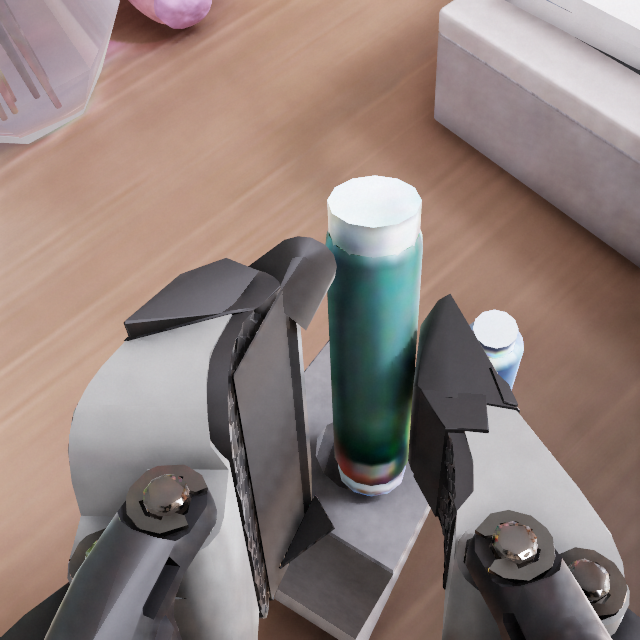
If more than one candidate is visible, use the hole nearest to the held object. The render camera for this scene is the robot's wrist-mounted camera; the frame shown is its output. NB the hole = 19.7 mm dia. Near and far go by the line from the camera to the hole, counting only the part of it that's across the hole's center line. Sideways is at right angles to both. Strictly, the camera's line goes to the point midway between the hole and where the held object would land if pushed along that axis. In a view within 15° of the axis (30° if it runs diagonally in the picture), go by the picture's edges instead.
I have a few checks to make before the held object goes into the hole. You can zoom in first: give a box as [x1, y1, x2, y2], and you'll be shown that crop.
[170, 210, 560, 600]
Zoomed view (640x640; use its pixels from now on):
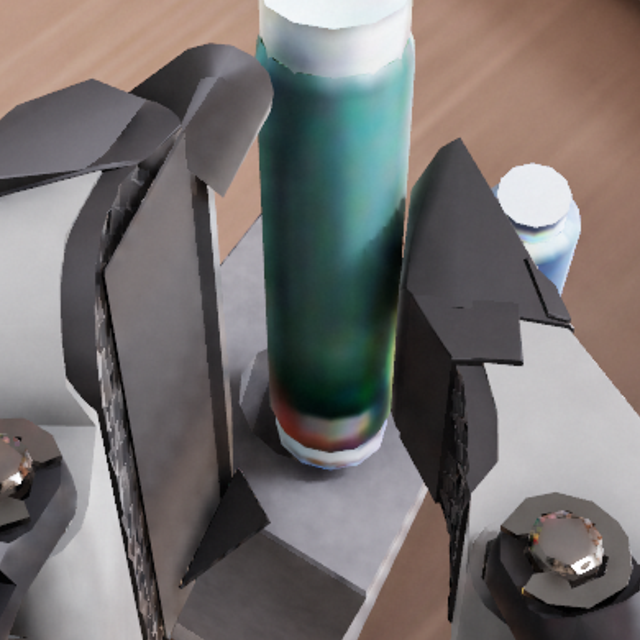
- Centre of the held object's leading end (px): (330, 423)
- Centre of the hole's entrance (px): (310, 399)
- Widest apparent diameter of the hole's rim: 146 px
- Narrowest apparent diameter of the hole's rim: 119 px
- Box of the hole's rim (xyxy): [239, 339, 380, 464]
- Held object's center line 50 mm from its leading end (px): (333, 126)
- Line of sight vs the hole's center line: 34 deg
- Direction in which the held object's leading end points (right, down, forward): [0.04, 0.74, 0.67]
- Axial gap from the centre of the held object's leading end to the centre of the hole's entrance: 3 mm
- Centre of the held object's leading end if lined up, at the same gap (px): (315, 387)
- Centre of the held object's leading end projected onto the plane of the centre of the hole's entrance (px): (325, 435)
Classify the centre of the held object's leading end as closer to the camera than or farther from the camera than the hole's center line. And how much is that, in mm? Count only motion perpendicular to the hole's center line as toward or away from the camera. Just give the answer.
Closer, 4 mm
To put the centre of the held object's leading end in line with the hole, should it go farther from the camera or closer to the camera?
Farther
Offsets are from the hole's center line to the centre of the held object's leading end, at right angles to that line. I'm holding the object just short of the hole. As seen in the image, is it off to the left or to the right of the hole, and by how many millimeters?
To the right, 4 mm
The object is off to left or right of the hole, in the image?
Right
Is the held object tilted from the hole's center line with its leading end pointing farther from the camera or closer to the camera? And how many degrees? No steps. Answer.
Closer, 1 deg
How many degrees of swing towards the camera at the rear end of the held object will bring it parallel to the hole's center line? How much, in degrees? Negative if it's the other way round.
1
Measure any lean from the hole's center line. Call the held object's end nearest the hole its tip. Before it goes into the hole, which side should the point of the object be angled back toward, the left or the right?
It should be angled back toward the left.
